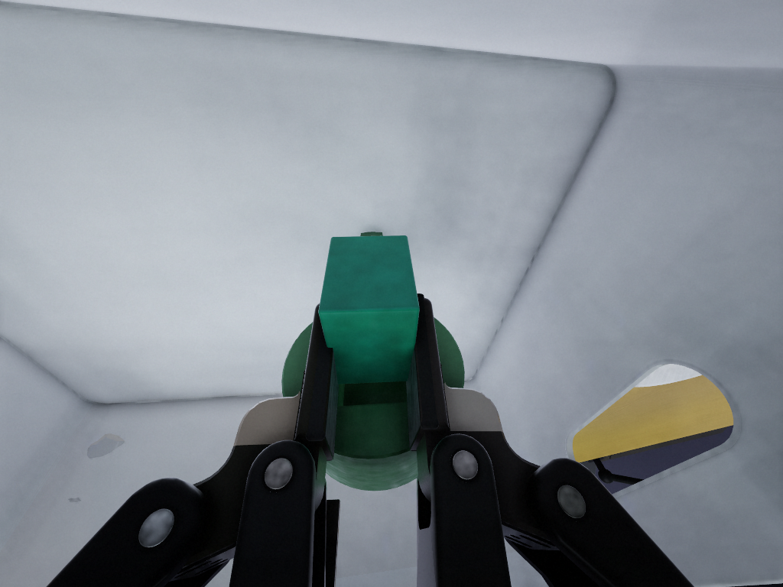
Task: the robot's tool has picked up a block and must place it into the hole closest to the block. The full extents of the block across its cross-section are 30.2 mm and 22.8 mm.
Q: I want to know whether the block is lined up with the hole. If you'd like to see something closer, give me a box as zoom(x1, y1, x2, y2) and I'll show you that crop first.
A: zoom(310, 160, 580, 430)
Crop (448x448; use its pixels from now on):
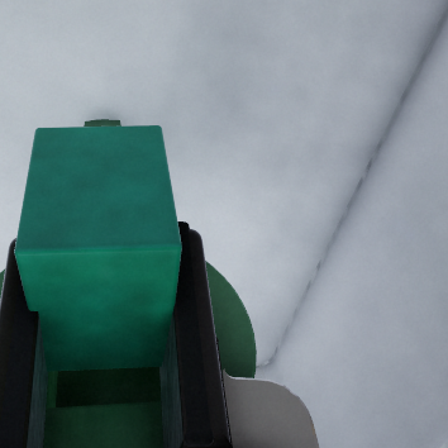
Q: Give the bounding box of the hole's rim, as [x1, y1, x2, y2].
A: [40, 271, 174, 408]
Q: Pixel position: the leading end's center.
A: [105, 302]
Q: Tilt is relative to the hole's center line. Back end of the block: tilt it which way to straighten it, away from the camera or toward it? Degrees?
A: Away from the camera, 2°
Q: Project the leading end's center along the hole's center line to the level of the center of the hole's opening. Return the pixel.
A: [107, 328]
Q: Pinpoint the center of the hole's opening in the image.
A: [106, 331]
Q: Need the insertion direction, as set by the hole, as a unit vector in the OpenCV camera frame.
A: [0.00, 0.73, 0.68]
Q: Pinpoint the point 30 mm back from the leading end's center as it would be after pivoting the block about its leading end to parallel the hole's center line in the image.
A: [96, 187]
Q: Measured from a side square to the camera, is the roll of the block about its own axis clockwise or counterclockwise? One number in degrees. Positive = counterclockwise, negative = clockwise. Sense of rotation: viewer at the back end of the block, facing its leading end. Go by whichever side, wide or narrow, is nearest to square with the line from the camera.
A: -2
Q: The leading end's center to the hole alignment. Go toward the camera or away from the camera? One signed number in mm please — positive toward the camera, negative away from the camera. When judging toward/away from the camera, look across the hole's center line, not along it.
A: 0.8
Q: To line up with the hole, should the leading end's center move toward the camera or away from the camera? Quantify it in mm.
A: toward, 0.8 mm
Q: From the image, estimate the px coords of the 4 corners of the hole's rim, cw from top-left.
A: [52, 276], [157, 271], [174, 400], [40, 408]
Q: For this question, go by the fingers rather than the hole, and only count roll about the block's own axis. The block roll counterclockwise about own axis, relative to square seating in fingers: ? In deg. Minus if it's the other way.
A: 1
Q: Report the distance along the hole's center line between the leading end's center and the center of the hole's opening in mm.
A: 9.1 mm
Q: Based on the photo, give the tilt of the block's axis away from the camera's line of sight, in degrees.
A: 36 degrees
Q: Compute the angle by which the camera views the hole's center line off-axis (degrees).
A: 34 degrees
